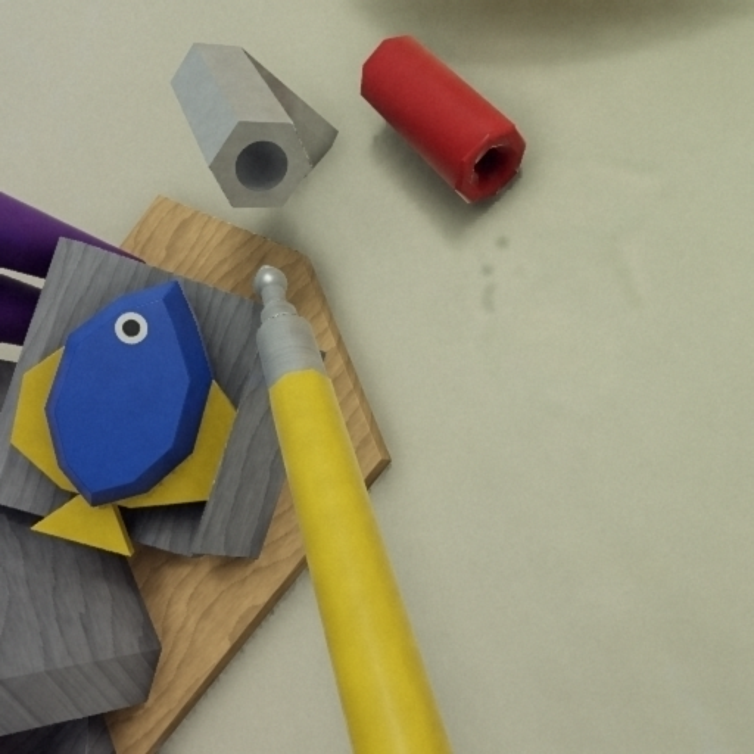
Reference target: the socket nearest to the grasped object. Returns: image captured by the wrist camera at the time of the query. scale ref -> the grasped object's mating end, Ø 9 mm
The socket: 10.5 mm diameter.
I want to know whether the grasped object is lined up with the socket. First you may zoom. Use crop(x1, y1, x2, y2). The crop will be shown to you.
crop(70, 30, 400, 360)
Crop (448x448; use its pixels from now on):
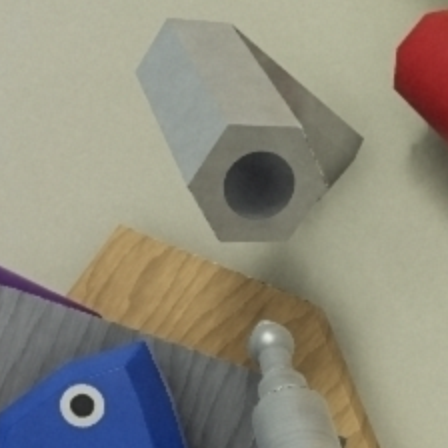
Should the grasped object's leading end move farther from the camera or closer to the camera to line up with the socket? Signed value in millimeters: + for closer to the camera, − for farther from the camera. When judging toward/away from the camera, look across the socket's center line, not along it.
4
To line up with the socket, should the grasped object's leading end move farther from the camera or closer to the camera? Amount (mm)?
Closer, 4 mm
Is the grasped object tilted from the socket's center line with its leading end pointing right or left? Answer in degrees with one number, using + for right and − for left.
5.9
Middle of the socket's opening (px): [259, 186]
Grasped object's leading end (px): [264, 324]
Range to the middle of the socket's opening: 13.7 cm
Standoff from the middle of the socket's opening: 24 mm
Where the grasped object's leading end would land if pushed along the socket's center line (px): [221, 232]
